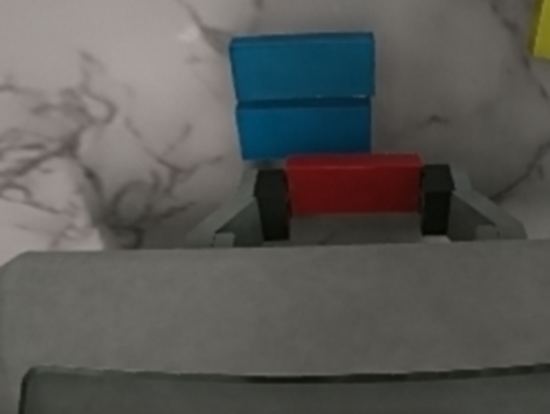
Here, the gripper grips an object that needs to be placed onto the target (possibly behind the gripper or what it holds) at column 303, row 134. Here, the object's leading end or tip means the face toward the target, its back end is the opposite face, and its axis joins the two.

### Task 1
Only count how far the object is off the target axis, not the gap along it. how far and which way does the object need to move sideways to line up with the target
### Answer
16.4 mm left

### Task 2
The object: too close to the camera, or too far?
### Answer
Too far
